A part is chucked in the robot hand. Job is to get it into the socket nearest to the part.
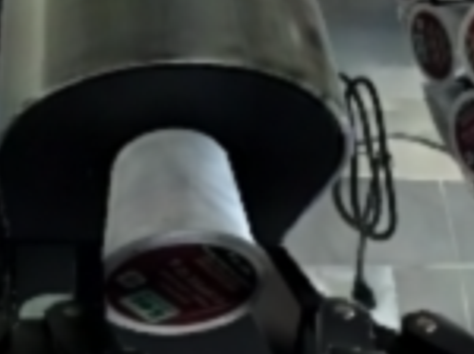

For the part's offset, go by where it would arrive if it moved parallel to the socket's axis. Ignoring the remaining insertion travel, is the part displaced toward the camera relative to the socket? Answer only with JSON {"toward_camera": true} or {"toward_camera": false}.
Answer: {"toward_camera": true}
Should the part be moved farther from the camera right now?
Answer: Yes
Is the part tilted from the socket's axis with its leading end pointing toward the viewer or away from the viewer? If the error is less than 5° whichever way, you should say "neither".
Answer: Away
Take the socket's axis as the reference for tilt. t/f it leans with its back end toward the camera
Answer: true
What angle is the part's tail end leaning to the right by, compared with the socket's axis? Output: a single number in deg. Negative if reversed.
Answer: 1.2
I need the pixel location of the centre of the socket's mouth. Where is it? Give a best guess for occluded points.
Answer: x=169, y=172
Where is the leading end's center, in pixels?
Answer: x=169, y=167
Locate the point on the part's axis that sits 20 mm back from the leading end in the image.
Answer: x=174, y=216
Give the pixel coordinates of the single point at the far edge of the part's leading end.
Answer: x=172, y=203
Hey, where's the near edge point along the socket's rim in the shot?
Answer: x=165, y=129
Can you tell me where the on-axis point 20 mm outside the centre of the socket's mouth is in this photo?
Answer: x=173, y=225
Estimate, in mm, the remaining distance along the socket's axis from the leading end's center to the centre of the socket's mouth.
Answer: 7.8 mm
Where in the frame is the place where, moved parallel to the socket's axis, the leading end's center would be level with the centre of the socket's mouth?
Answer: x=167, y=145
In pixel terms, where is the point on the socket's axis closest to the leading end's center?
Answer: x=170, y=192
